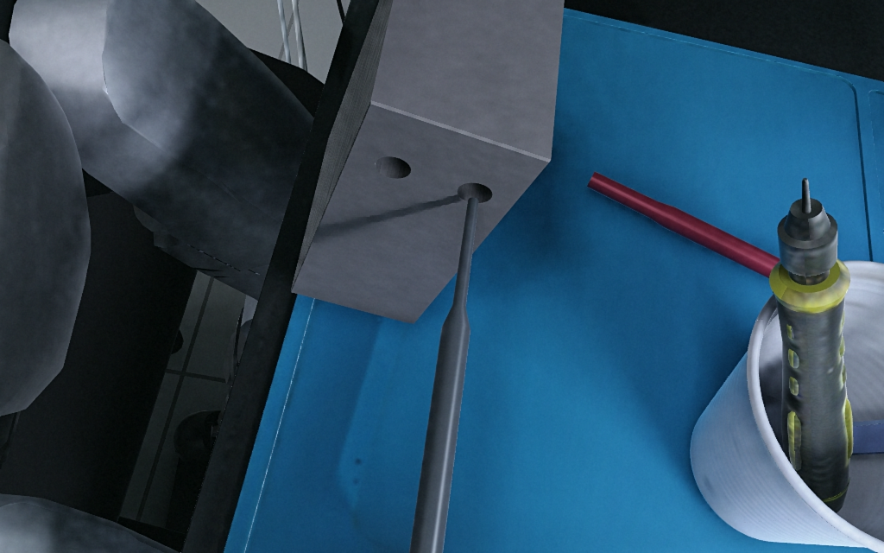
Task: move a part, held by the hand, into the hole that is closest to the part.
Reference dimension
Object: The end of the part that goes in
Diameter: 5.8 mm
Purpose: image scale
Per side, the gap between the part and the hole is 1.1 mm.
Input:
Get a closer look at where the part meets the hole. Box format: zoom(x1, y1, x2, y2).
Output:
zoom(390, 150, 560, 320)
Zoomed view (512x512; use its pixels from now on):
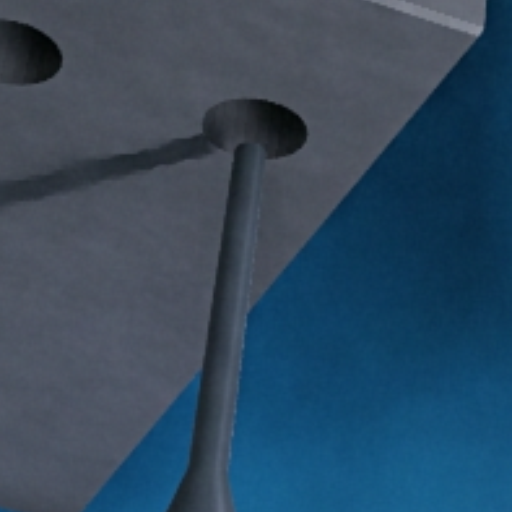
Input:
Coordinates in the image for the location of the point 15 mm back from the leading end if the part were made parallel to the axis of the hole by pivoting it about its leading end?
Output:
x=226, y=328
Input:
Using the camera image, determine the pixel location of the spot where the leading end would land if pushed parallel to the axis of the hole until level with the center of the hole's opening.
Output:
x=253, y=131
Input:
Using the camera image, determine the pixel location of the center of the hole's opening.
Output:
x=254, y=129
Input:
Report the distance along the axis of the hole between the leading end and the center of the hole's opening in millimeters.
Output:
1.9 mm
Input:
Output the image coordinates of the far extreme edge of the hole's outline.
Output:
x=250, y=158
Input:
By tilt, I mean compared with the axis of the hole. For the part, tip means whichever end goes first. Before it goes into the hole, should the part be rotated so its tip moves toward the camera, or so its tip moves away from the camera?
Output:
It should be rotated so its tip moves toward the camera.
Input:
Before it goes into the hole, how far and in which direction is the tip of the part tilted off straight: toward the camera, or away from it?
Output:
5° away from the camera
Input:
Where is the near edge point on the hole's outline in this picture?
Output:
x=258, y=98
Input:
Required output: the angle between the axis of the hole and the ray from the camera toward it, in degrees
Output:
56
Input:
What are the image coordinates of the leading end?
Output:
x=250, y=152
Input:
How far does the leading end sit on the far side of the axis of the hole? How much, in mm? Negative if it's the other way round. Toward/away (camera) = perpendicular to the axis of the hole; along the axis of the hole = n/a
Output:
0.2
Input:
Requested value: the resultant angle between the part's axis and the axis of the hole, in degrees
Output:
5
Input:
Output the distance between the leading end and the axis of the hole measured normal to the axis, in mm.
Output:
0.2
